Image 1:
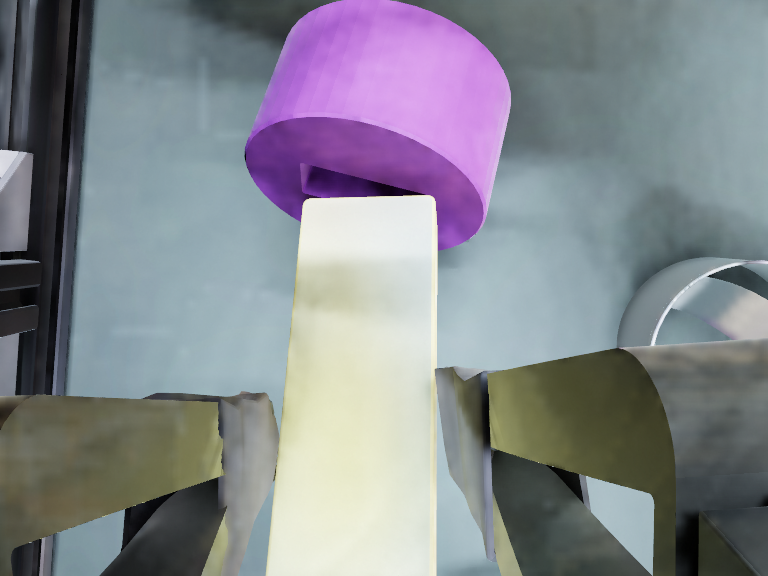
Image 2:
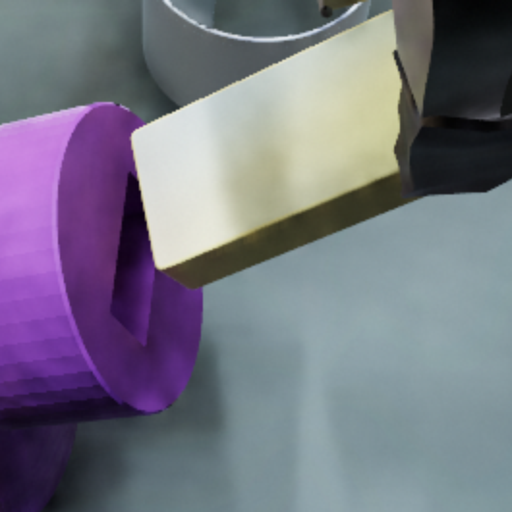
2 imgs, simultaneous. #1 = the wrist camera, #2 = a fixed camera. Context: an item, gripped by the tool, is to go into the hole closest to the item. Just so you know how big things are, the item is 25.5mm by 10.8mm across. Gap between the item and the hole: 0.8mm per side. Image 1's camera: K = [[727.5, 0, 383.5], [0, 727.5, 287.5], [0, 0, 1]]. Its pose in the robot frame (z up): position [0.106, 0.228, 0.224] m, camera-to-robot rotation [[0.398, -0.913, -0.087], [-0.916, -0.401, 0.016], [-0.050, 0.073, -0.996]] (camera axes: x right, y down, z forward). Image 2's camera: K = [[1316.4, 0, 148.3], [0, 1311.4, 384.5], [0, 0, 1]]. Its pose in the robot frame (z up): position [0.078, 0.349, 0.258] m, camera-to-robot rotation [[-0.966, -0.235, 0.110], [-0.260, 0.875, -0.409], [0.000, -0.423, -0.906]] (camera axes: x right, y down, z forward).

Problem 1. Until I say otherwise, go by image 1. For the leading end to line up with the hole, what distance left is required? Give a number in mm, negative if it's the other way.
2.6

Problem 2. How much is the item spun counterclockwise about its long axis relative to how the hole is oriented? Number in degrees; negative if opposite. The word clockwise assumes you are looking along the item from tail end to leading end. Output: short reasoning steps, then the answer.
Across its leading end, its midline runs from [308, 212] to [436, 209]
Matched to the hole, that would run from [307, 206] to [435, 215]
So it's rolled about 10° counterclockwise
Answer: 10

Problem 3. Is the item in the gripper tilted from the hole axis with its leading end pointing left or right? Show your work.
Leading end at [371, 210]
50 mm back along its center line: [358, 464]
If it were straight, that would be at [298, 459]
The difference has a component of 57.9 px right
At about 5.9 px/mm, that's 57.9 / 5.9 = 9.8 mm
Its tail end leans asin(9.8 / 50) = 11° that way, so its leading end points left
Answer: Left

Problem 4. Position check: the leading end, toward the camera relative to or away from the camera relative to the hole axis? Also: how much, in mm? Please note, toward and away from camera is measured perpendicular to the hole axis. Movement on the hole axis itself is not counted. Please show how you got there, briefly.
Image 1: leading end at [371, 210], hole at [363, 194]
Image 2: leading end at [158, 212], hole at [137, 258]
Let g be the gap along the axis, d the offset away from image 1's camera, and s the offset to the right in image 1
s ≈ 2.6 mm
In image 1 it looks 2.7 mm out along the axis: 0.88 g + 0.48 d = 2.7
In image 2 it looks -6.6 mm across the axis (down is positive): 0.64 d - 0.77 s = -6.6
Solving: g = 7.0 mm, d = -7.2 mm
Answer: Toward, 7.2 mm

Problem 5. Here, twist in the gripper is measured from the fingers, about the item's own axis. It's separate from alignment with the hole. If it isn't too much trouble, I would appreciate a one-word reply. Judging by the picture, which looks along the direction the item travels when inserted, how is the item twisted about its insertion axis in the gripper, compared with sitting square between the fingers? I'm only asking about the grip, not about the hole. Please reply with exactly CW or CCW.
CCW

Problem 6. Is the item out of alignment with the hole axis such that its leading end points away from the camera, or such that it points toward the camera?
Away

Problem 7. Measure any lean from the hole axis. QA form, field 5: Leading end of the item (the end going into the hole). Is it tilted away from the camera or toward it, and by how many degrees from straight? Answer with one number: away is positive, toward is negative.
6°
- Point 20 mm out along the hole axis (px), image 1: [337, 278]
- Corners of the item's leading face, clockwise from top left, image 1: [302, 197], [435, 193], [437, 223], [313, 226]
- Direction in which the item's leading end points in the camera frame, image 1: [0.04, -0.90, 0.44]
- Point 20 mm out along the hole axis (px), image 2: [248, 239]
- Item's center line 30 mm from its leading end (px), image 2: [328, 138]
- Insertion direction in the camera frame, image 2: [-0.89, 0.11, 0.45]
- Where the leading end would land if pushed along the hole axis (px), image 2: [119, 219]
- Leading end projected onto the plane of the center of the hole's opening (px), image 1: [380, 181]

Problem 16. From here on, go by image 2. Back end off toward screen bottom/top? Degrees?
Toward screen top, 12°

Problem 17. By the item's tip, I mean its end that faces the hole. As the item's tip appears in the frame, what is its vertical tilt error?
Tip tilted down

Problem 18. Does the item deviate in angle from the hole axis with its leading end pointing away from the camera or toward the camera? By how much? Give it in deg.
Toward, 3°

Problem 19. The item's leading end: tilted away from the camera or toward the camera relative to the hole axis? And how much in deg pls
Toward, 3°
